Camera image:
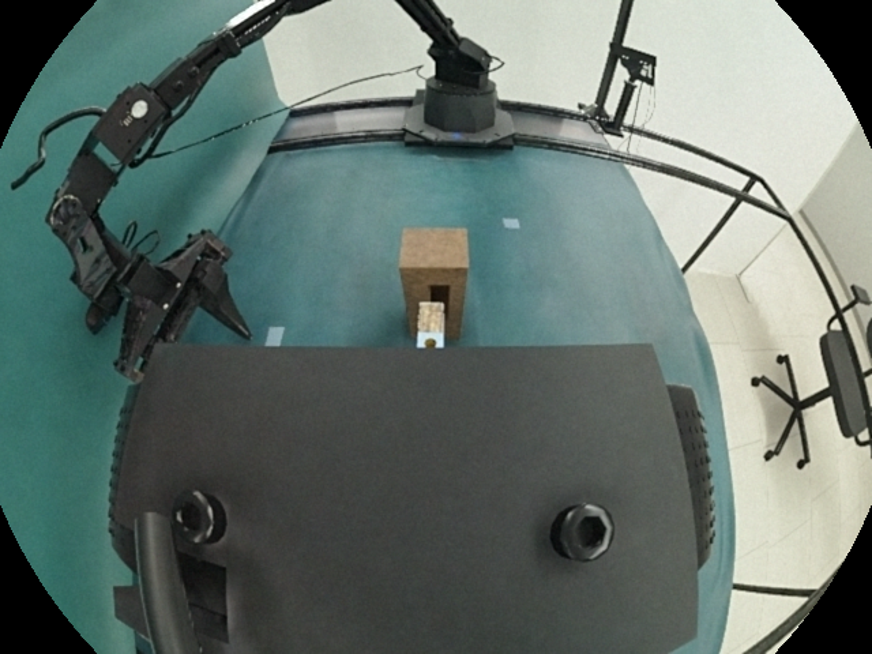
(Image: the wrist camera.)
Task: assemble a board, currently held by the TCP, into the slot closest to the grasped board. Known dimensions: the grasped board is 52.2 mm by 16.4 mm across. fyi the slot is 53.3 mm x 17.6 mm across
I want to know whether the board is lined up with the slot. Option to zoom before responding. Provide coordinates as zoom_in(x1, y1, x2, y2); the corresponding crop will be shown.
zoom_in(370, 250, 510, 390)
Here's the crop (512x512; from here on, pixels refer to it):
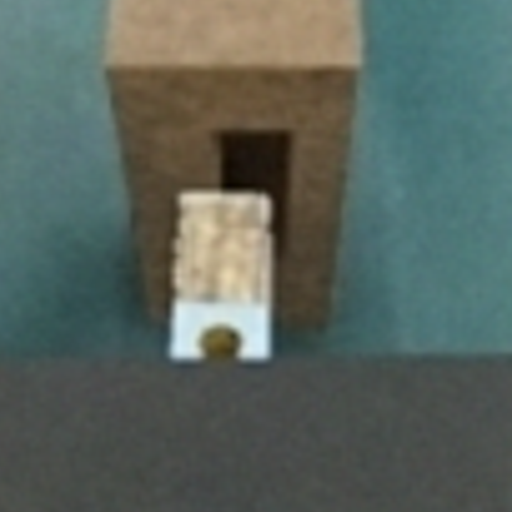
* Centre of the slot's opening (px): [252, 198]
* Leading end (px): [225, 277]
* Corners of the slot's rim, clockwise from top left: [209, 129], [294, 130], [288, 256], [216, 255]
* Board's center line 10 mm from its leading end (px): [224, 316]
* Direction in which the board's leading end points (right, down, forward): [0.02, -0.80, 0.60]
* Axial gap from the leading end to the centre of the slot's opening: 25.2 mm
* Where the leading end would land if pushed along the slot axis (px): [228, 177]
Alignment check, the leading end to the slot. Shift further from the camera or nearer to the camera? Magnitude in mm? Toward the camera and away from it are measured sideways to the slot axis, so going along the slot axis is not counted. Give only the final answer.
Further, 8.4 mm
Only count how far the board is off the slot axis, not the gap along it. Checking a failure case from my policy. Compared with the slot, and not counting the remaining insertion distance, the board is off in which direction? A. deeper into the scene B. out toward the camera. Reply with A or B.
B
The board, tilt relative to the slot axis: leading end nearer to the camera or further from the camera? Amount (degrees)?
Further, 9 degrees
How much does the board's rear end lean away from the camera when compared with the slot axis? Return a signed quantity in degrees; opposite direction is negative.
-9
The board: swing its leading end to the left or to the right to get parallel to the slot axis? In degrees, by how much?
0 degrees
